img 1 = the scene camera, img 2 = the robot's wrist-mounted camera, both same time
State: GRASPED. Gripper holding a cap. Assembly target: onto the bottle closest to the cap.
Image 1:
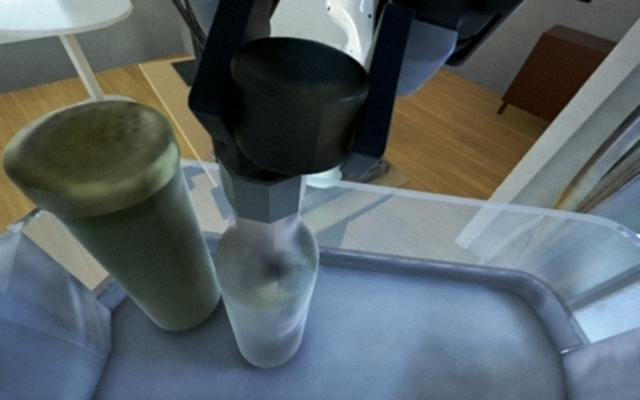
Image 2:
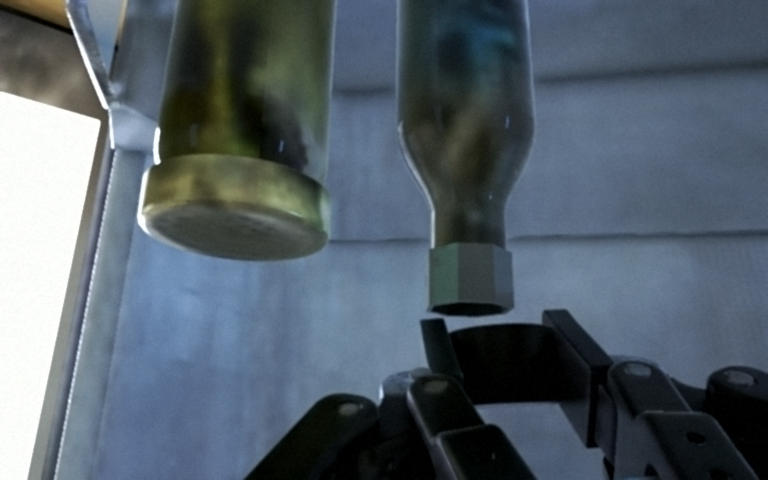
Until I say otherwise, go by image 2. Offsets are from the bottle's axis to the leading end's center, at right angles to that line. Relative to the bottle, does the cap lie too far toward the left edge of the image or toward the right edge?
It lies too far toward the right edge.
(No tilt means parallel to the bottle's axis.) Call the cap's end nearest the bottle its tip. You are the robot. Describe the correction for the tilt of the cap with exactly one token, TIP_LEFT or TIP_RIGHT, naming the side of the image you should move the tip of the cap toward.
TIP_RIGHT
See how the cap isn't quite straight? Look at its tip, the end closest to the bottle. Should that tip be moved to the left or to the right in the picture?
Right
